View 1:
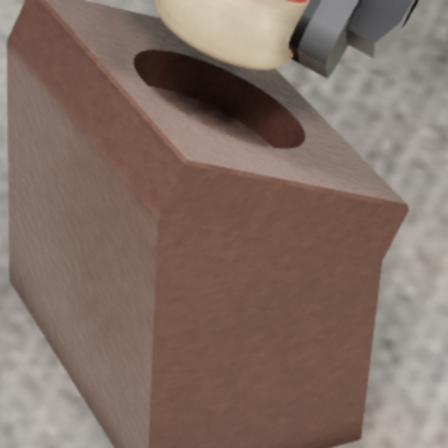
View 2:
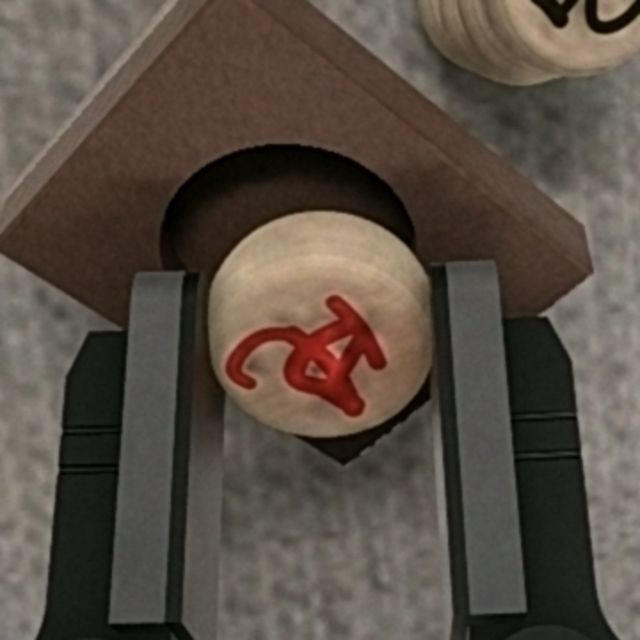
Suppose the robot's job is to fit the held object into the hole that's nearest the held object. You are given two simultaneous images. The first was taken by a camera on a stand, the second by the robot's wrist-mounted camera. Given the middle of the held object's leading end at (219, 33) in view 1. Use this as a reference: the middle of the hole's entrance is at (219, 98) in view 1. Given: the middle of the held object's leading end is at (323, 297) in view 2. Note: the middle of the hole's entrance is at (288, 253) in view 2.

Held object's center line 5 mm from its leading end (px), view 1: (232, 6)
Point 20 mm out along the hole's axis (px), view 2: (280, 366)
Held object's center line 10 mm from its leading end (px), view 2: (321, 350)
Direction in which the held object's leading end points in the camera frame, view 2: [0.00, -0.60, 0.80]
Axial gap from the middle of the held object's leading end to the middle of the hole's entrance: 9.9 mm
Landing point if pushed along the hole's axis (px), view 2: (325, 244)
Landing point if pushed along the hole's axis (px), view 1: (193, 87)

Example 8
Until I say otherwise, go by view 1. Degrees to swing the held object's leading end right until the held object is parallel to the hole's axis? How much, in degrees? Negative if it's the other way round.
-1

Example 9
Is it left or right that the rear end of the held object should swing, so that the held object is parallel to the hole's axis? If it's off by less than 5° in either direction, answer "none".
none

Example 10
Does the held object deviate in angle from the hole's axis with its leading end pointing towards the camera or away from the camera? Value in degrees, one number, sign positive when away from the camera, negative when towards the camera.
5

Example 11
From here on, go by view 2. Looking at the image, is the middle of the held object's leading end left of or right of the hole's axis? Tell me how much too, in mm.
Right, 4.3 mm

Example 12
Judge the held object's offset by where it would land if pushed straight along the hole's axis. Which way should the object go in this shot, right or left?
It should go left.
